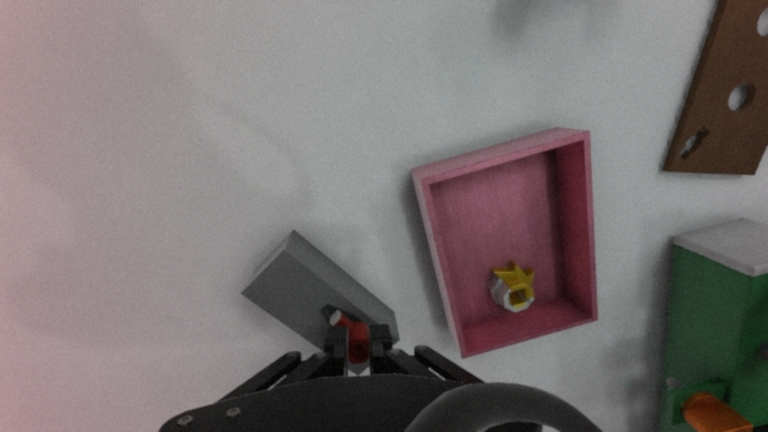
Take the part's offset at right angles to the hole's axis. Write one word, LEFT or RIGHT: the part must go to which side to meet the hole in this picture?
LEFT
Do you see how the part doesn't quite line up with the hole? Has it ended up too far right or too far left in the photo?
It's ended up too far right.
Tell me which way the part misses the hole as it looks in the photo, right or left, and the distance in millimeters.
Right, 4.9 millimeters
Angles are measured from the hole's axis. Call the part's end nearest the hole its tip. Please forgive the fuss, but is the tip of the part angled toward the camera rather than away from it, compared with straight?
No
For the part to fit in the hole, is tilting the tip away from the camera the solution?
No
